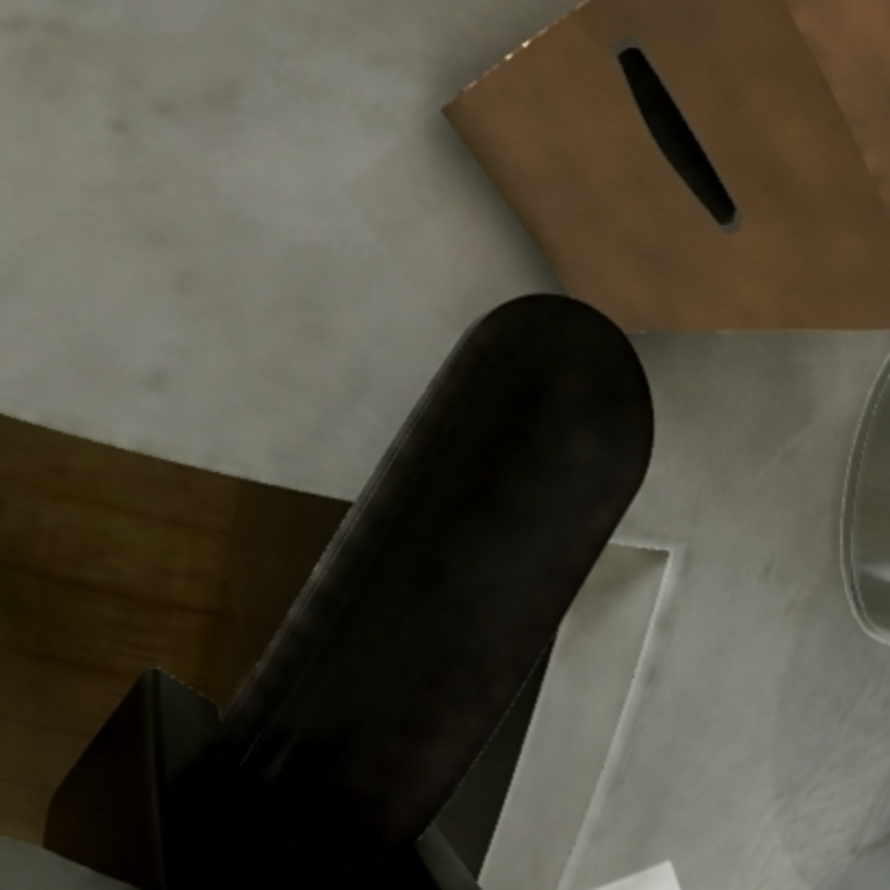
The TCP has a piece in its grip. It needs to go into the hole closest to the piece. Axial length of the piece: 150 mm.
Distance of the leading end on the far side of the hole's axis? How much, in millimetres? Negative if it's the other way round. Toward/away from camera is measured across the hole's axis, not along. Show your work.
Leading end at (610, 327), hole at (675, 140)
Gap along the axis ≈ 26.6 mm
Pushed straight in, it lands at (739, 193)
Its miss has a component of 10.1 px to the near side
Scale that way ≈ 5.42 px/mm
Offset = 10.1 / 5.42 = 1.9 mm
So: -1.9
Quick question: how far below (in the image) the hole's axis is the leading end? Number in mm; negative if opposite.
10.3
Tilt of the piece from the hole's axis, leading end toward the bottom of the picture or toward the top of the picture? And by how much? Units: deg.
Up, 12°
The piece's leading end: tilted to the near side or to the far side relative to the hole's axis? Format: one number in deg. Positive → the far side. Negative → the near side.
2
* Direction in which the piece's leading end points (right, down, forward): [0.51, -0.77, 0.37]
